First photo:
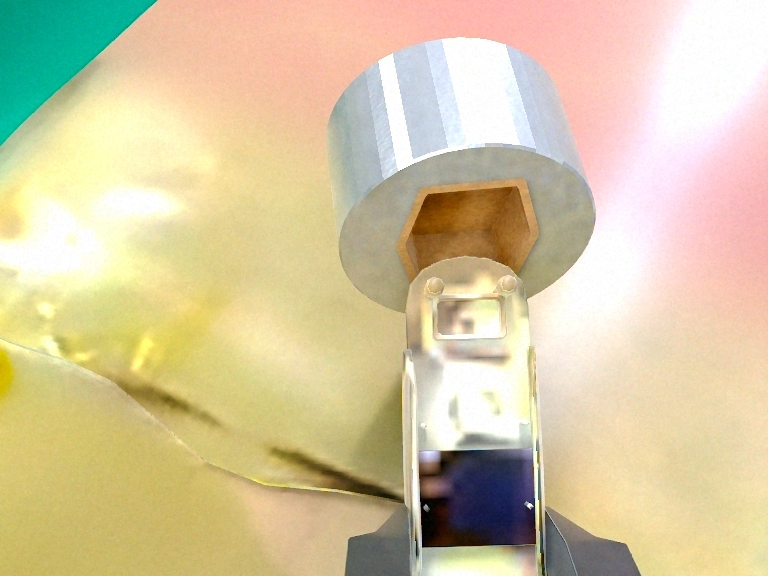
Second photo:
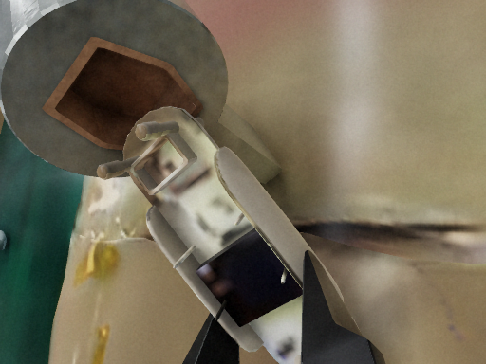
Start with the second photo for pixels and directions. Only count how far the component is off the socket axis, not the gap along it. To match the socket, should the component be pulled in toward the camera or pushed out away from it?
Pulled in
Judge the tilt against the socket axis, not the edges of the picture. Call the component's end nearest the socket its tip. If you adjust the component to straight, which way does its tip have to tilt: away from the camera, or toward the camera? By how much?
Away from the camera, 29 degrees
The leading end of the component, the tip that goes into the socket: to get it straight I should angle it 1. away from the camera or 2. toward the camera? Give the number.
1
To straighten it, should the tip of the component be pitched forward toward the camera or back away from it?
The tip should be pitched back away from the camera.
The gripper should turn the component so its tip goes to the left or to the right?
So the tip goes to the right.
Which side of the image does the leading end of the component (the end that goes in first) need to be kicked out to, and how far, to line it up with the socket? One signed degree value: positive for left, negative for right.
-16°
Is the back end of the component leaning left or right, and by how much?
Right, 16°
